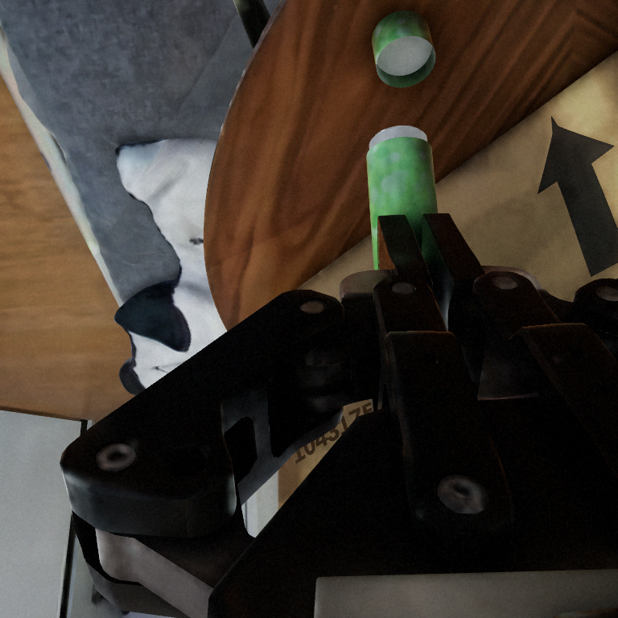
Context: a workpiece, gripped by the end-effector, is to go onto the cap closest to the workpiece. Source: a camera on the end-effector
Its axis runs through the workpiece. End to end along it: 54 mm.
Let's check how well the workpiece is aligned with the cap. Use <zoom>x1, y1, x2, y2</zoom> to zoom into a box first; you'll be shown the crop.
<zoom>240, 30, 500, 290</zoom>
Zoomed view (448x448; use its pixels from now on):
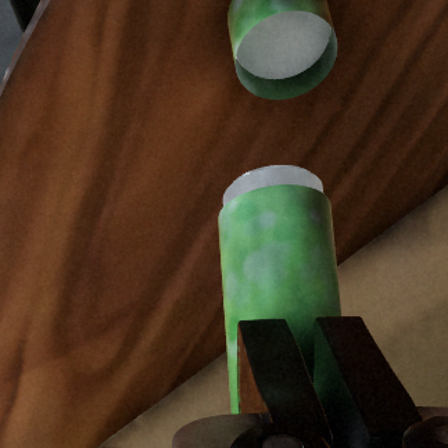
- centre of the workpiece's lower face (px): [271, 188]
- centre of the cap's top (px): [282, 40]
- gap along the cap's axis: 36.1 mm
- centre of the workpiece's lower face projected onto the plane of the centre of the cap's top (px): [245, 48]
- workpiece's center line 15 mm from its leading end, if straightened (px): [284, 256]

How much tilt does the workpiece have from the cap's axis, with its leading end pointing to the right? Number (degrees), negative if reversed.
5

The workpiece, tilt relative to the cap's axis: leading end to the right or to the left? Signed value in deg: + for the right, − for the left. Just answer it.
5

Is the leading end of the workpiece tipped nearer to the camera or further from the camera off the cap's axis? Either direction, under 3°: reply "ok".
nearer
